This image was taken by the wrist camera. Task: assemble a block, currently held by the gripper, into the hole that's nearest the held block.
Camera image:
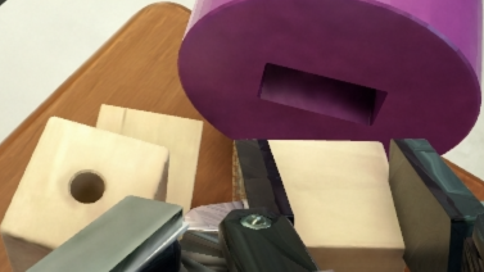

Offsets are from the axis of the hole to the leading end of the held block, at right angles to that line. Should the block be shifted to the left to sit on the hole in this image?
Yes
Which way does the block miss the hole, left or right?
right
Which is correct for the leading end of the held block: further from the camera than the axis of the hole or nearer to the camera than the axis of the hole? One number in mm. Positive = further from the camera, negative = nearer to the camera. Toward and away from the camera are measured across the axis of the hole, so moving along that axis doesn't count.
-8.0
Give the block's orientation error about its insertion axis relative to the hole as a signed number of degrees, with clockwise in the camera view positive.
-4°
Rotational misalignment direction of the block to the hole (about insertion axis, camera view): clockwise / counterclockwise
counterclockwise
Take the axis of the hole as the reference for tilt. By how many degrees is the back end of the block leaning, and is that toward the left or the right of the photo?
15°, toward the right.
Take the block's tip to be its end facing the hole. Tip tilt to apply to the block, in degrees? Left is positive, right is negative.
-15°
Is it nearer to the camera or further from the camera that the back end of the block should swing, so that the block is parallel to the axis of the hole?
further
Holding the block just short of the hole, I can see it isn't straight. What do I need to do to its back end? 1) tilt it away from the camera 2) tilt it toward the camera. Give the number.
1
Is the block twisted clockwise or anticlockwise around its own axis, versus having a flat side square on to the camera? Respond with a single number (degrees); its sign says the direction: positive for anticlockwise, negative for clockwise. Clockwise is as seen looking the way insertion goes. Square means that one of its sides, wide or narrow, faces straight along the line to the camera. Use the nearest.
-14
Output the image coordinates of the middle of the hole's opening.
[319, 94]
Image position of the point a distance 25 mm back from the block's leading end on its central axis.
[329, 251]
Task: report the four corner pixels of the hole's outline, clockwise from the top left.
[265, 62], [388, 91], [371, 126], [256, 97]
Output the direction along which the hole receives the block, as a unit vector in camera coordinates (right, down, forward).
[0.28, -0.75, 0.60]
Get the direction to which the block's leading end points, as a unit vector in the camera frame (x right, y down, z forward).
[0.03, -0.66, 0.75]
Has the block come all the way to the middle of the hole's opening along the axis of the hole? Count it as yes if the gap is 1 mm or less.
no
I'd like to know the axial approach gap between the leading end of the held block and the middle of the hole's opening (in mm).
25.0 mm
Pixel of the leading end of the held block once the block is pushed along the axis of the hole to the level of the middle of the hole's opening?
[326, 77]
